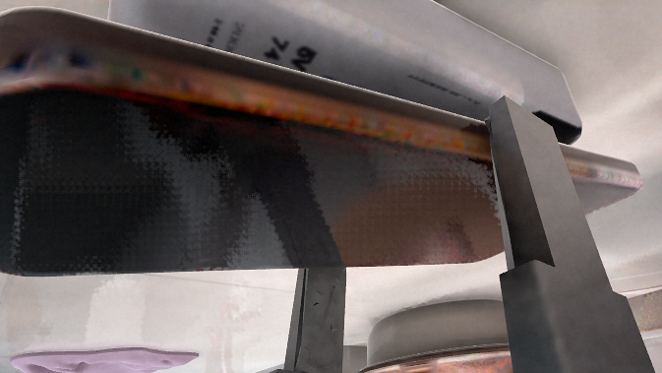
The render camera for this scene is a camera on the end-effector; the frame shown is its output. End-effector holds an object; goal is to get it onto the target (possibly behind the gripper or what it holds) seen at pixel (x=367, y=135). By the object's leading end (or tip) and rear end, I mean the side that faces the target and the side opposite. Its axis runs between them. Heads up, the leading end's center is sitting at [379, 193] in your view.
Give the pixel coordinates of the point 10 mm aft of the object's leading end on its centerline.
[387, 226]
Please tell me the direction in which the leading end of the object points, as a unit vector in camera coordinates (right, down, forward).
[-0.21, -0.91, 0.35]
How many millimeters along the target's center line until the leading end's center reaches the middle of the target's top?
25.5 mm
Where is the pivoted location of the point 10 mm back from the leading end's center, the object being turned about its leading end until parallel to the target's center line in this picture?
[383, 226]
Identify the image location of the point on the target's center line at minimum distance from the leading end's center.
[375, 206]
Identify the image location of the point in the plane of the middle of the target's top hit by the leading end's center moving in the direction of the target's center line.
[370, 119]
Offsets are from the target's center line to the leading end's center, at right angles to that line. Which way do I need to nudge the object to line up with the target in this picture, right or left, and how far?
Left, 1.6 mm
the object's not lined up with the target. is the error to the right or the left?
to the right
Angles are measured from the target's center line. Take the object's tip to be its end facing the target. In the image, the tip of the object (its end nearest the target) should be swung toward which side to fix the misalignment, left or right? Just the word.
right
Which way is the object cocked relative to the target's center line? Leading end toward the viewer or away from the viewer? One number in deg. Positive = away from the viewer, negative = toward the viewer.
-5
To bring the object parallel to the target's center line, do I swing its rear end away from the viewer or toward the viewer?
Toward
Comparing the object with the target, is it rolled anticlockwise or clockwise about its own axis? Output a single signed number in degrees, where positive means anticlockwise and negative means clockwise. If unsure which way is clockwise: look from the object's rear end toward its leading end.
-2
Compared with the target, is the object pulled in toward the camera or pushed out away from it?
Pulled in
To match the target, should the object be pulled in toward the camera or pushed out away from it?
Pushed out
